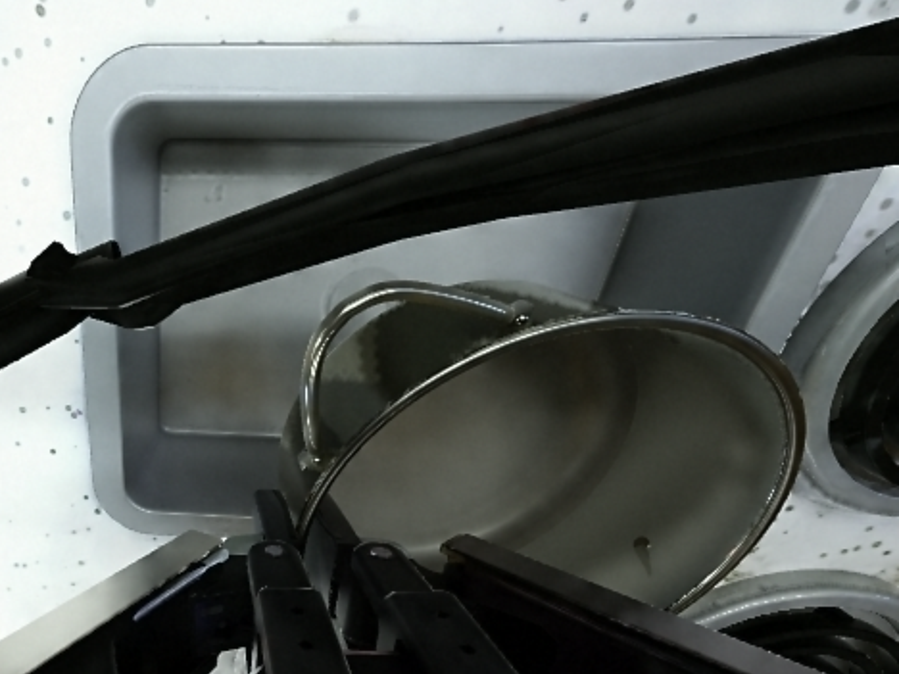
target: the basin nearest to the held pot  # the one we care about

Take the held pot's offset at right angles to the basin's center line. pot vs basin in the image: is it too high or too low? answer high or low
low
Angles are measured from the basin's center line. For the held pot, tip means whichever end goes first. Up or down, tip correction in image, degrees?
Down 4°
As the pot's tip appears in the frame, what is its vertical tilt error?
Tip tilted up
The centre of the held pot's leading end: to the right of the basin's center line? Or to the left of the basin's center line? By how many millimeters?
7.3 mm right
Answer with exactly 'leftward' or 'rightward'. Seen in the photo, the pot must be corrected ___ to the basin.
leftward
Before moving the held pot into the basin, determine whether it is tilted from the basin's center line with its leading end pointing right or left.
Left
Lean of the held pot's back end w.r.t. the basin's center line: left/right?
Right
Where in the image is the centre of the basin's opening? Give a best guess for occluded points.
(411, 351)
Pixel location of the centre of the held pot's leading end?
(431, 434)
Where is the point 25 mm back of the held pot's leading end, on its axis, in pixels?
(464, 472)
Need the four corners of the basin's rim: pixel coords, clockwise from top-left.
(106, 98), (874, 94), (637, 539), (122, 511)
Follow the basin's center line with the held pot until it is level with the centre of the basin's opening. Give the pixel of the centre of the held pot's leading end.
(415, 414)
